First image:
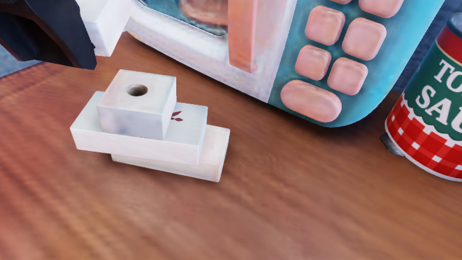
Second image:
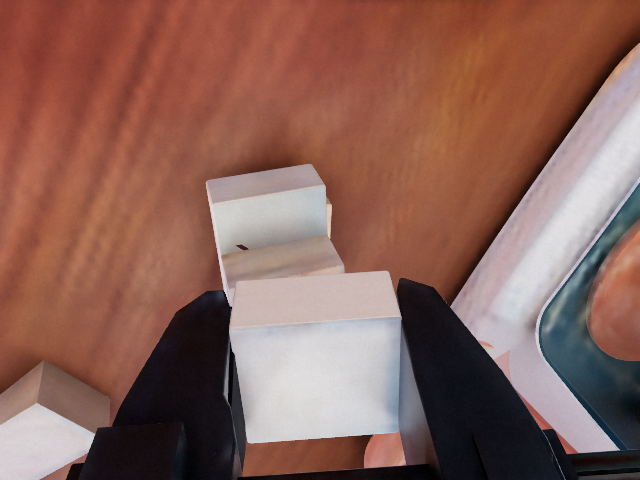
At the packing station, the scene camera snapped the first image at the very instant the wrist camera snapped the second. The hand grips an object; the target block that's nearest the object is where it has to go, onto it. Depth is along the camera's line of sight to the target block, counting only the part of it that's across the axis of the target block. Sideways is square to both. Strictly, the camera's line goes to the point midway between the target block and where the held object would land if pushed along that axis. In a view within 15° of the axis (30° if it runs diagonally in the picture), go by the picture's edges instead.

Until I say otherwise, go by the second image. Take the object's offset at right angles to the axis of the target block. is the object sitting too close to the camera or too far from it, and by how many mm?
too close to the camera, 18 mm
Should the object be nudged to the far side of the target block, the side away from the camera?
Yes
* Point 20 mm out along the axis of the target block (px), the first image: (134, 51)
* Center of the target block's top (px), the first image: (139, 89)
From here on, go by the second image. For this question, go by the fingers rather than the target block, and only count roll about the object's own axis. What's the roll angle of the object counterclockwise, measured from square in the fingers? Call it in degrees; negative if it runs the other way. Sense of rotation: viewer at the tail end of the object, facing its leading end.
0
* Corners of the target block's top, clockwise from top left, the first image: (119, 68), (176, 76), (162, 114), (95, 105)
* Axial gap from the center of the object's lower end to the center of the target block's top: 27 mm
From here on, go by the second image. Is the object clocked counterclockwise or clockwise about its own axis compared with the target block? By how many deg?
1° clockwise
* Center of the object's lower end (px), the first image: (87, 28)
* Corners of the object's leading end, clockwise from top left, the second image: (235, 280), (389, 269), (388, 379), (251, 389)
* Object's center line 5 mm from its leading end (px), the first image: (82, 17)
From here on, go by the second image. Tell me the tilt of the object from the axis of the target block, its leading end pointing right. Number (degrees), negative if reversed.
12
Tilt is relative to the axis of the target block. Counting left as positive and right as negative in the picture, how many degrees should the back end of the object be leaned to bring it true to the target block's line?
-12°
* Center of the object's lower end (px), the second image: (316, 332)
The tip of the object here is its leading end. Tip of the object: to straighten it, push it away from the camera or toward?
Toward
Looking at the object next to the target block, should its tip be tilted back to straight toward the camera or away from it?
Its tip should be tilted back toward the camera.
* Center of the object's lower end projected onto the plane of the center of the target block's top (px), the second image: (287, 262)
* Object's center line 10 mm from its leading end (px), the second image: (318, 365)
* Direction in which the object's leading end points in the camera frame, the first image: [-0.04, 0.56, 0.82]
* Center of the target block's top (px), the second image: (292, 319)
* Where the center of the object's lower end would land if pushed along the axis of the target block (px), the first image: (99, 84)
